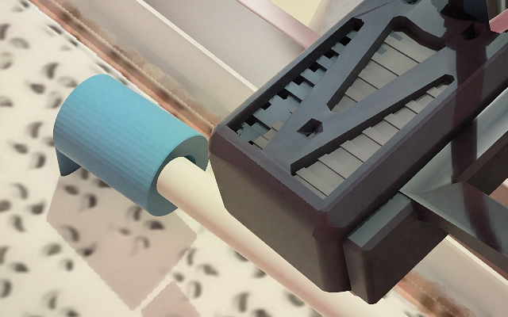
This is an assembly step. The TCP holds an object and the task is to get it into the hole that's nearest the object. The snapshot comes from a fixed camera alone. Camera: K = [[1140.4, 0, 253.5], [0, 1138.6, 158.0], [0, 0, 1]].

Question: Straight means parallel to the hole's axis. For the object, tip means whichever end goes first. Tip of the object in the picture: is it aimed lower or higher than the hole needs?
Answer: higher
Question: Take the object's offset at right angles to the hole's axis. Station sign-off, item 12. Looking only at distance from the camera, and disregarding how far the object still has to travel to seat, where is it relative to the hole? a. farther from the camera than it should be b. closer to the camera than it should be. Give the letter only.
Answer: b
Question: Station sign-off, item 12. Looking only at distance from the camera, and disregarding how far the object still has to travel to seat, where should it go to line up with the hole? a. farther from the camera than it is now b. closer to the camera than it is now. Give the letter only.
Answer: a
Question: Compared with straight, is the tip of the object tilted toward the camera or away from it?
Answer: The tip is tilted 6.3° away from the camera.
